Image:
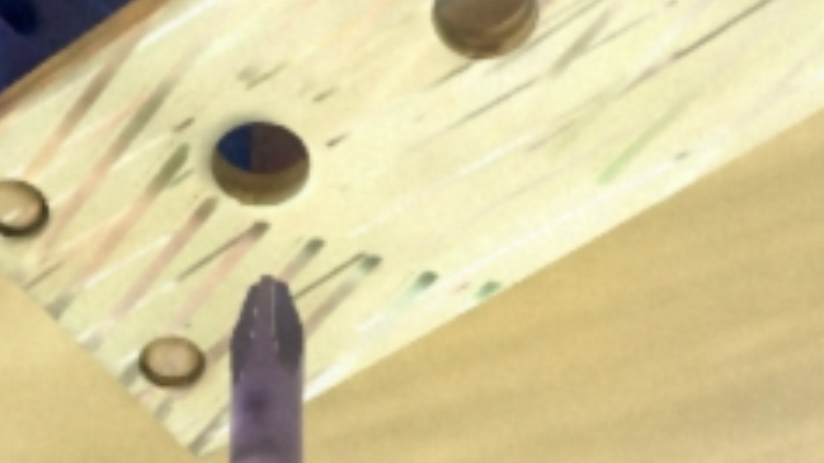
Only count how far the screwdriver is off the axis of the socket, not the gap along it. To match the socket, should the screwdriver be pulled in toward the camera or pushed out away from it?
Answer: Pulled in
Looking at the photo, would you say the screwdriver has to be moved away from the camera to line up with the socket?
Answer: No
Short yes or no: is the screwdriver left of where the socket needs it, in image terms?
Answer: No
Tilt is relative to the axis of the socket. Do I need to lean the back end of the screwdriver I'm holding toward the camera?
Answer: Yes.
